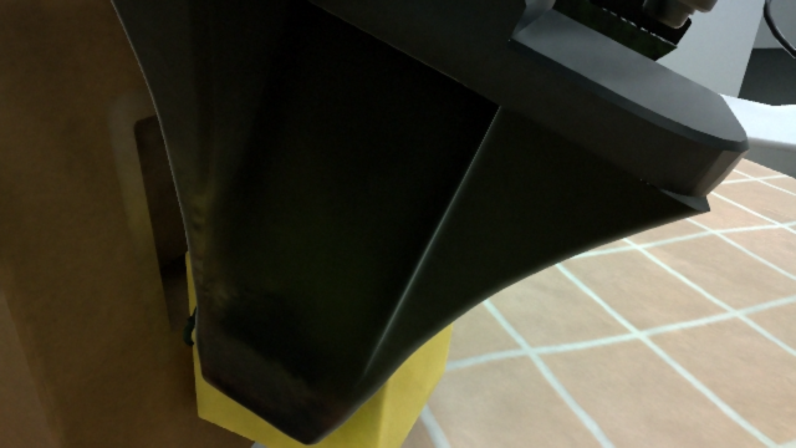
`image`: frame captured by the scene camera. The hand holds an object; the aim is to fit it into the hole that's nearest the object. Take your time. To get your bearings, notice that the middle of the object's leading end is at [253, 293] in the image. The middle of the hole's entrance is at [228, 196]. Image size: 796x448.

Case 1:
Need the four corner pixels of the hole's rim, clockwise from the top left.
[132, 123], [277, 72], [288, 243], [172, 338]
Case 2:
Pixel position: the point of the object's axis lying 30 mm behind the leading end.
[396, 347]
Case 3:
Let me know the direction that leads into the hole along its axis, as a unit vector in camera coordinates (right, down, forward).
[-0.93, -0.20, 0.32]
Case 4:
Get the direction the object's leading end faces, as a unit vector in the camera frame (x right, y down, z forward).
[-0.91, -0.27, 0.32]
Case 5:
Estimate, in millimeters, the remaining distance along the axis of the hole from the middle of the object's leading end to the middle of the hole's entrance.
4.6 mm
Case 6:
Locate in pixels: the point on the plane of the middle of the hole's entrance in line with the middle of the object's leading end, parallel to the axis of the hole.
[233, 288]
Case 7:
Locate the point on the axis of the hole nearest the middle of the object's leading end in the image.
[249, 201]
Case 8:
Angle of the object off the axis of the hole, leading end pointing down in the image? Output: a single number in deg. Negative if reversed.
-4
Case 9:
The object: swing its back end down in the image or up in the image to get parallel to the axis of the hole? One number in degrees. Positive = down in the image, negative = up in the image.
-4
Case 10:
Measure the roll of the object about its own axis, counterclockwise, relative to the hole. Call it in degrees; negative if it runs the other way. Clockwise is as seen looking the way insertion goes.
-1
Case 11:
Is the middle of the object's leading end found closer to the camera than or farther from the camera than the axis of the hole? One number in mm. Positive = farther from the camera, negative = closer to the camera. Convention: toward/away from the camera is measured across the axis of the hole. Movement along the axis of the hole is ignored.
9.5
